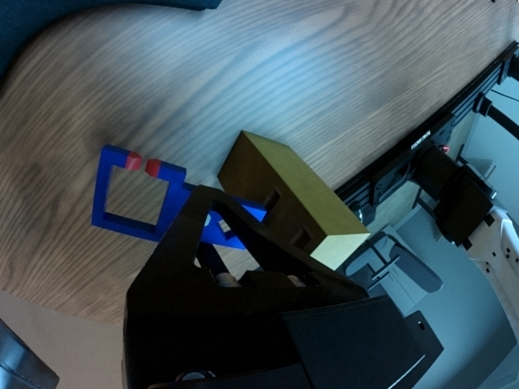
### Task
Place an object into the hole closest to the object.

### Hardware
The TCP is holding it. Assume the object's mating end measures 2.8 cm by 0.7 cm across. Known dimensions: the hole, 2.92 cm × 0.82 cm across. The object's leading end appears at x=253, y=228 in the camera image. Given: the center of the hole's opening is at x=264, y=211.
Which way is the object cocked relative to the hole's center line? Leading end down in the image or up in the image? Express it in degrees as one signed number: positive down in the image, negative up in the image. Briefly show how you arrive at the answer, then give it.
Leading end at x=253, y=228
50 mm back along its center line: x=165, y=206
If it were straight, that would be at x=167, y=224
The difference has a component of 17.7 px up in the image
At about 2.14 px/mm, that's 17.7 / 2.14 = 8.3 mm
Its rear end leans asin(8.3 / 50) = 10° that way, so its leading end points down in the image
Final answer: 10
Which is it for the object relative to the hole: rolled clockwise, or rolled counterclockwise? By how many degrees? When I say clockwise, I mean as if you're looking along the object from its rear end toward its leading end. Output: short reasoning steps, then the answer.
Across its leading end, its midline runs from x=243, y=246 to x=265, y=208
Matched to the hole, that would run from x=243, y=244 to x=266, y=210
So it's rolled about 8° counterclockwise
Final answer: 8° counterclockwise
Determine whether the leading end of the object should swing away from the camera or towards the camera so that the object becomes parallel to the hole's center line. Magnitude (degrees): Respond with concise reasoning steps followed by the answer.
If it were straight, the object would be seen about 51° from end-on
It's seen about 62° from end-on
Its rear end leans 62 - 51 = 11° away from the camera, so its leading end points towards the camera
Final answer: 11° away
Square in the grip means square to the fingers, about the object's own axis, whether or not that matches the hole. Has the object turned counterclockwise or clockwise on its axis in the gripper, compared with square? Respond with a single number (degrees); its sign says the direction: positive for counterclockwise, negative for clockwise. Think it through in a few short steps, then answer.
Across its leading end, its midline runs from x=243, y=246 to x=265, y=208
Square in the fingers, that would run from x=243, y=244 to x=266, y=210
So it's rolled about 7° counterclockwise
Final answer: 7
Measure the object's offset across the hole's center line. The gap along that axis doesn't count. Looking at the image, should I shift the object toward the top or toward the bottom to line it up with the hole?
Shift it toward the top of the image.
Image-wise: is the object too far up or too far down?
Too far down
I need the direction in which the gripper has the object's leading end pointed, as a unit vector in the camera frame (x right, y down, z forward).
[0.85, 0.26, 0.45]
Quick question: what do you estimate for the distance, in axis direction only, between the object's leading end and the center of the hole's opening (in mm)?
7.1
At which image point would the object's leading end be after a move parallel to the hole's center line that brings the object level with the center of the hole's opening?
x=263, y=228
